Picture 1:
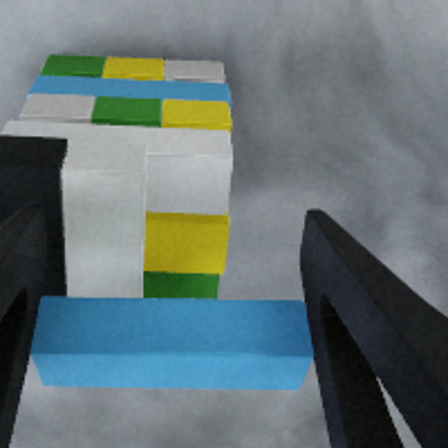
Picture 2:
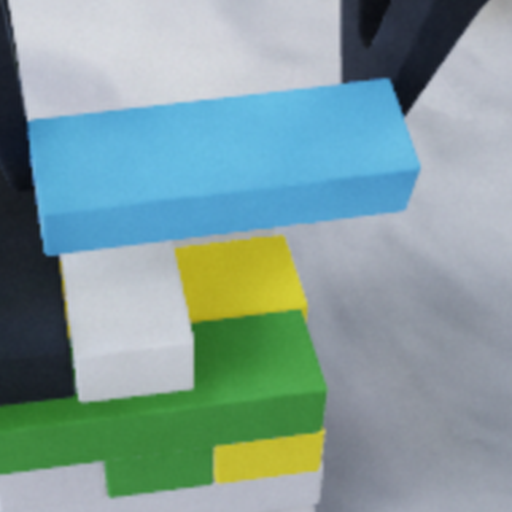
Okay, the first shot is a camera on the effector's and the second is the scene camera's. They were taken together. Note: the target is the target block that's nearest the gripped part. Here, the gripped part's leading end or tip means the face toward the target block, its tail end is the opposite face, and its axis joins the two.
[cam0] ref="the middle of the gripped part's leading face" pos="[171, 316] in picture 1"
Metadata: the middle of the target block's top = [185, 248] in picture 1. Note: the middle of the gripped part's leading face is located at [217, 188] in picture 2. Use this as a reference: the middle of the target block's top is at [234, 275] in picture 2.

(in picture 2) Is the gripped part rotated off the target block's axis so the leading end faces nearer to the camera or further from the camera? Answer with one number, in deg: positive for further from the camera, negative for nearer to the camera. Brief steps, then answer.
Leading end at [217, 188]
10 mm back along its center line: [222, 143]
If it were straight, that would be at [218, 131]
The difference has a component of 10.2 px nearer to the camera
At about 4.55 px/mm, that's 10.2 / 4.55 = 2.2 mm
Its tail end leans asin(2.2 / 10) = 13° that way, so its leading end points further from the camera
Answer: 13
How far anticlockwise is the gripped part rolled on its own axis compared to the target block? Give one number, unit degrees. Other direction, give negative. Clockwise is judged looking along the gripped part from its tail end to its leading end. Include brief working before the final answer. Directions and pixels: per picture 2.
Across its leading end, its midline runs from [38, 210] to [391, 167]
Matched to the target block, that would run from [37, 208] to [391, 168]
So it's rolled about 1° anticlockwise
Answer: 1
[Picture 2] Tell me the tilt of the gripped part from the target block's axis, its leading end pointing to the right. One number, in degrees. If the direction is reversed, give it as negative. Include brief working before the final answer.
Leading end at [217, 188]
10 mm back along its center line: [222, 143]
If it were straight, that would be at [218, 131]
The difference has a component of 4.8 px to the right
At about 7.42 px/mm, that's 4.8 / 7.42 = 0.6 mm
Its tail end leans asin(0.6 / 10) = 3° that way, so its leading end points to the left
Answer: -3
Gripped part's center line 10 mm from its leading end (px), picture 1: [171, 371]
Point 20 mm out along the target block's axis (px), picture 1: [186, 328]
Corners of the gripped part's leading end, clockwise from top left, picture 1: [40, 295], [304, 299], [291, 335], [50, 332]
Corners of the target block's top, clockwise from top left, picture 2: [161, 246], [284, 231], [311, 305], [179, 322]
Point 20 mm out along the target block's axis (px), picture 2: [237, 173]
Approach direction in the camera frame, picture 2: [0.04, 0.69, 0.73]
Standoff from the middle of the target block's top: 17.6 mm
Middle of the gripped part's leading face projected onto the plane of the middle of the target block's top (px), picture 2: [215, 277]
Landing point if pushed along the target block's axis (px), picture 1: [173, 248]
